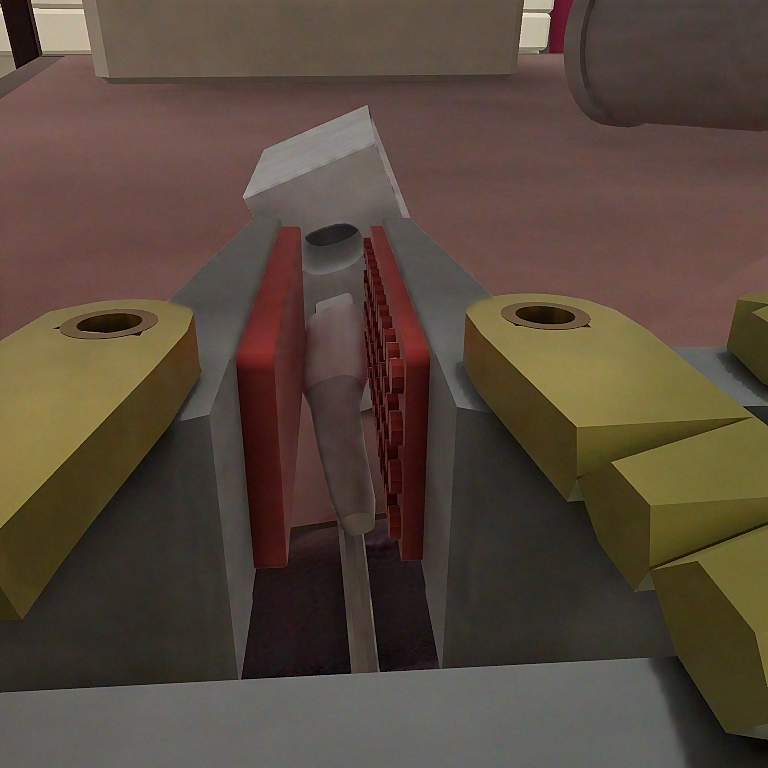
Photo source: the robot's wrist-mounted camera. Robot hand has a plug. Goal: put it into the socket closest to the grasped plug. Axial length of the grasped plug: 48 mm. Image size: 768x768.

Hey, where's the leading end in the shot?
[333, 300]

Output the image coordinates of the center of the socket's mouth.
[330, 249]

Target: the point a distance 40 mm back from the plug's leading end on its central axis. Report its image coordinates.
[342, 450]

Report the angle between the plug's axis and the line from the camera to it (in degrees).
29.0°

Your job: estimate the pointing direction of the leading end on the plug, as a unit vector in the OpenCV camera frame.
[-0.09, -0.59, 0.80]

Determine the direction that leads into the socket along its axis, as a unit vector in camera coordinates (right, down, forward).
[-0.06, -0.52, 0.86]

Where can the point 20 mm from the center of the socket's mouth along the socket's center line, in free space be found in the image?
[328, 291]

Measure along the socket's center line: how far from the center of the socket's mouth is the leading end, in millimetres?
11.0 mm

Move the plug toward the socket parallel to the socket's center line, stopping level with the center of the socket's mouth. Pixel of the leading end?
[334, 277]

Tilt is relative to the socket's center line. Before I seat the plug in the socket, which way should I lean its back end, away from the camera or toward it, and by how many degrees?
Toward the camera, by 5.0 degrees.

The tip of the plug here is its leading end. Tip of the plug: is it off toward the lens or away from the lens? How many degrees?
Toward the lens, 5.0°

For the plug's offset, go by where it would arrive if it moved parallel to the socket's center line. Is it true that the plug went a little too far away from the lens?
Yes

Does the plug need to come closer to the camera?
Yes.

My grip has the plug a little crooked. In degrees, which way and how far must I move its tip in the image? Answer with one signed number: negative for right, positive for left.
-2.2°
